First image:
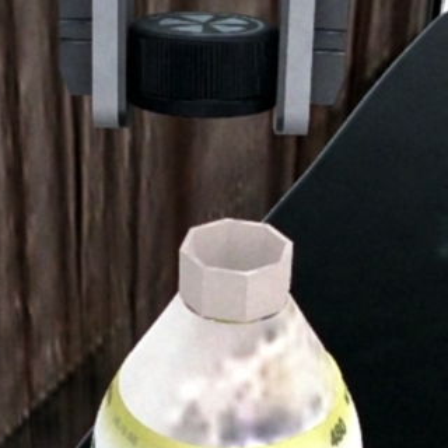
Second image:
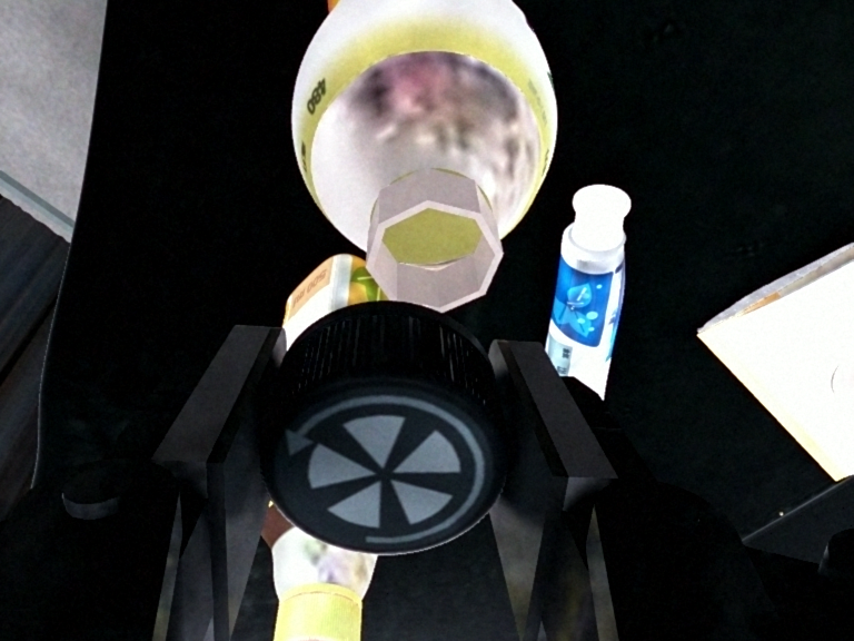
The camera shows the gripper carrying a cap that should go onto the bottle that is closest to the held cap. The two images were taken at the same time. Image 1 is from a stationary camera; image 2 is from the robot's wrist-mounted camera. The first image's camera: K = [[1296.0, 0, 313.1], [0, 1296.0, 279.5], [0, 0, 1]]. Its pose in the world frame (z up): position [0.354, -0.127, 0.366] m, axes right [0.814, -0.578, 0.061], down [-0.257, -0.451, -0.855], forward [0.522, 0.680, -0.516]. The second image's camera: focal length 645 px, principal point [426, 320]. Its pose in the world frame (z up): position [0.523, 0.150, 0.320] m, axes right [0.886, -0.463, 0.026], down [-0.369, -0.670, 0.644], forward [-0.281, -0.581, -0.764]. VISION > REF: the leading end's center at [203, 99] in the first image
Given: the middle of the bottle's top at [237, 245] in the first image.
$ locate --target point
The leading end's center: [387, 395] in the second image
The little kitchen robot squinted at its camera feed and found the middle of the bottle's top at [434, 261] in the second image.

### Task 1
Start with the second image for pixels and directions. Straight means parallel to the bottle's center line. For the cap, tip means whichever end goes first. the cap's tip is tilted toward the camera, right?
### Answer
no
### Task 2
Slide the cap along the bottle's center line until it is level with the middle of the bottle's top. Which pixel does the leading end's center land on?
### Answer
[391, 257]
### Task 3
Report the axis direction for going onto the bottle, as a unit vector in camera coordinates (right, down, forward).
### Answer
[-0.03, -0.64, 0.76]
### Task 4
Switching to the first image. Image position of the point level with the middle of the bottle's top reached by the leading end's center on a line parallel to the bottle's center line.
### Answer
[200, 243]
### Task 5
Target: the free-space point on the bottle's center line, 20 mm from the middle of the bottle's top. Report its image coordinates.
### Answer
[239, 166]
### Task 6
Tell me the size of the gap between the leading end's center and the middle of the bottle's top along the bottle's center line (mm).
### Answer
35.2
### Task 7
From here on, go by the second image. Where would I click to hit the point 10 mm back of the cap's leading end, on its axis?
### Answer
[385, 441]
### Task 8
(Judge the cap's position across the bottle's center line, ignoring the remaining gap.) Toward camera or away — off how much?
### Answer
1.0 mm toward the camera.
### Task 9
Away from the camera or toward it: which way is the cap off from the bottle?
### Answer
toward
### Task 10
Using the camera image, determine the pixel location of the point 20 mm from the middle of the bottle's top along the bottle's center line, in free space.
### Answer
[438, 331]
